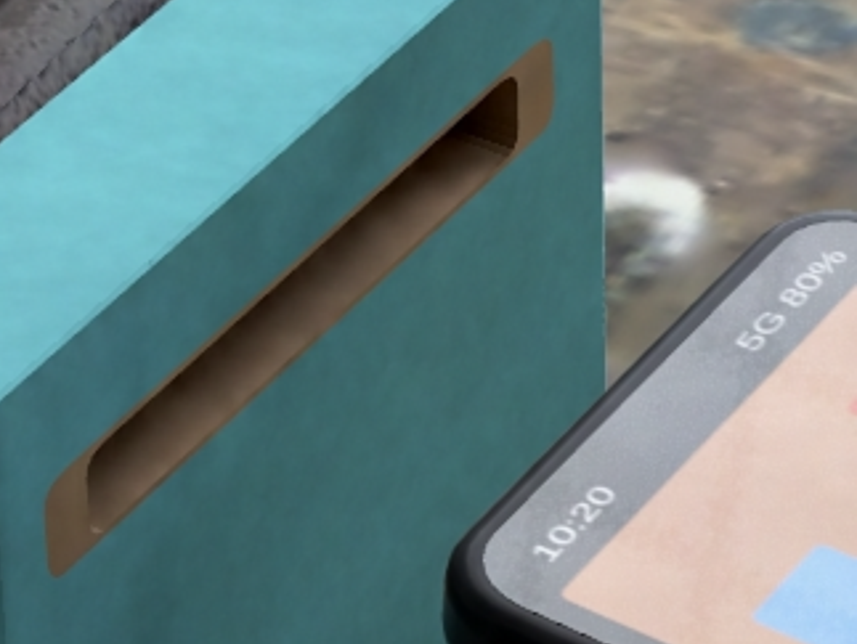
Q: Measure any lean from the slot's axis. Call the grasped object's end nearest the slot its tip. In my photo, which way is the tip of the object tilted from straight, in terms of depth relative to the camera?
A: Toward the camera
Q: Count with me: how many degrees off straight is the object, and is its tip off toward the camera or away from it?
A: 4.0 degrees, toward the camera.
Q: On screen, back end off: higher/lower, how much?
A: Lower, 3.0°
